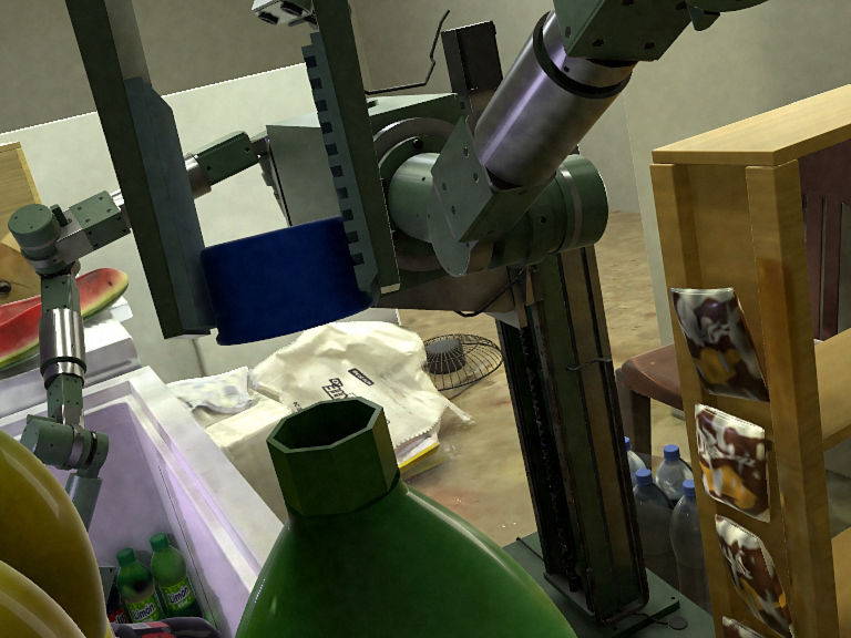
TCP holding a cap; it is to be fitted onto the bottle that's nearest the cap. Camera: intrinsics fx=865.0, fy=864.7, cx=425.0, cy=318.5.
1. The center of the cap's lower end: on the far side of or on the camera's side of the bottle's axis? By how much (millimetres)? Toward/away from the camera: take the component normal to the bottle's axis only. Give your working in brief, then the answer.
Lower end at (296, 322), bottle at (324, 423)
Gap along the axis ≈ 24.3 mm
Pushed straight on, it lands at (327, 431)
Its miss has a component of 8.5 px towards the camera
Scale that way ≈ 1.93 px/mm
Offset = 8.5 / 1.93 = 4.4 mm
Final answer: Camera's side, 4.4 mm

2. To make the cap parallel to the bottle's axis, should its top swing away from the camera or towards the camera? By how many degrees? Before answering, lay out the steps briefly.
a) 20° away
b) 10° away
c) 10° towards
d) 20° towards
If it were straight, the cap would be seen about 74° from end-on
It's seen about 84° from end-on
Its top leans 84 - 74 = 10° away from the camera, so its lower end points towards the camera
Final answer: c

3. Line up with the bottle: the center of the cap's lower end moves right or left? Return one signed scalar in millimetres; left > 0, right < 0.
0.0
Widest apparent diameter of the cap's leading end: 162 px
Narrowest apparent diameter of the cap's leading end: 18 px
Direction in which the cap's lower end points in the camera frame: [0.23, 0.96, 0.14]
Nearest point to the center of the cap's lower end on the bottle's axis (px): (294, 316)
